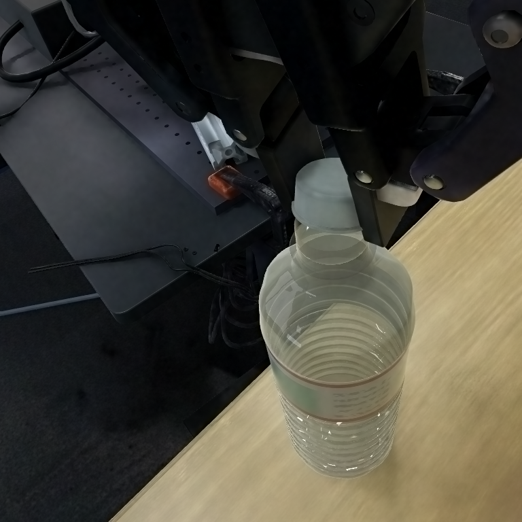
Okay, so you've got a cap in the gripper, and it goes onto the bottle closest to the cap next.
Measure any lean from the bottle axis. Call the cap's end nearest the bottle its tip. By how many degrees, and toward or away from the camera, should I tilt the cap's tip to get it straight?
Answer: 12 degrees, away from the camera.

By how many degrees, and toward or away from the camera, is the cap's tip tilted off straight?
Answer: 12 degrees, toward the camera.

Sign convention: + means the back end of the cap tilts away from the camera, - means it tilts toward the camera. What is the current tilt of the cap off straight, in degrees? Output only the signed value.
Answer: +12

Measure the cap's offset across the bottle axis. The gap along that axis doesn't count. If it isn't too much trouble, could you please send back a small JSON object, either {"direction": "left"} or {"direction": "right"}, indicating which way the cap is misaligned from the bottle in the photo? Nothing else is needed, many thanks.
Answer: {"direction": "right"}

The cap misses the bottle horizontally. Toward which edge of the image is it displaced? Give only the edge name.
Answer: right

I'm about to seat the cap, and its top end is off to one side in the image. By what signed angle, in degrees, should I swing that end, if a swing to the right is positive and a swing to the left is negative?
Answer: -6°

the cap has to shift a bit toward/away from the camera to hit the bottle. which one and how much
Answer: toward, 2.7 mm
